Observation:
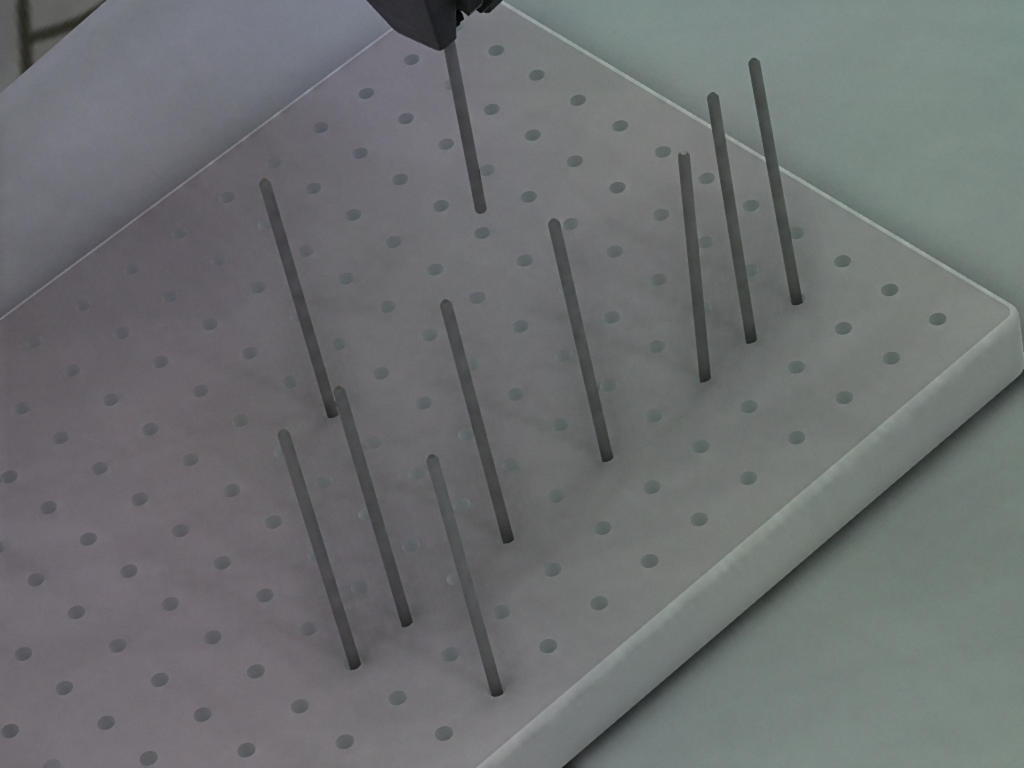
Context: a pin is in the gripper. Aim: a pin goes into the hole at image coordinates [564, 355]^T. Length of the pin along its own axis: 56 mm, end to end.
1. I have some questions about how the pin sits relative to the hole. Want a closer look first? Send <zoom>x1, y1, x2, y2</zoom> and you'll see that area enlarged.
<zoom>330, 0, 850, 520</zoom>
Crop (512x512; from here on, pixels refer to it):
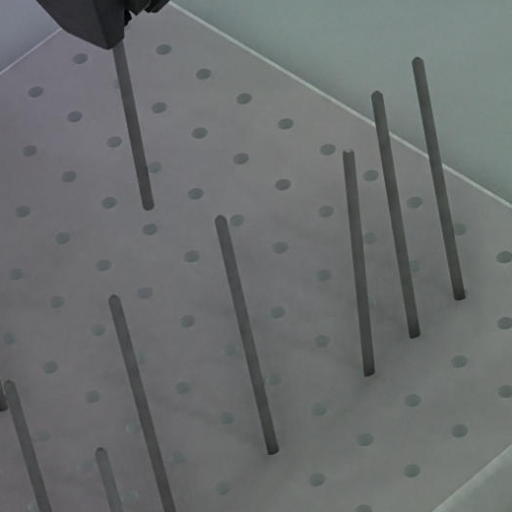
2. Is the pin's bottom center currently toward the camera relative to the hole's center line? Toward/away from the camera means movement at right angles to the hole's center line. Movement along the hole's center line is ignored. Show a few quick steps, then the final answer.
Bottom at (148, 207), hole at (230, 350)
Gap along the axis ≈ 32.7 mm
Pushed straight in, it lands at (187, 365)
Its miss has a component of 4.9 px toward the camera
Scale that way ≈ 4.68 px/mm
Offset = 4.9 / 4.68 = 1.0 mm
Answer: yes
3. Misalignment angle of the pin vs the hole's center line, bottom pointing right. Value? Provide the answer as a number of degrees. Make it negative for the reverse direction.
-2
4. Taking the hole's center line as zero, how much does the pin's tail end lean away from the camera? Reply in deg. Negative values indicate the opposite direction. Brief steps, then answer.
Bottom at (148, 207)
30 mm back along its center line: (126, 89)
If it were straight, that would be at (110, 51)
The difference has a component of 34.7 px toward the camera
At about 4.69 px/mm, that's 34.7 / 4.69 = 7.4 mm
Its tail end leans asin(7.4 / 30) = 14° that way, so its bottom points away from the camera
Answer: -14
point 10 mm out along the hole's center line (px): (219, 303)
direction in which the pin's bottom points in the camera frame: [0.10, 0.51, 0.86]
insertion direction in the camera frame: [0.17, 0.69, 0.70]
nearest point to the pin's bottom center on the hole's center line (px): (193, 192)
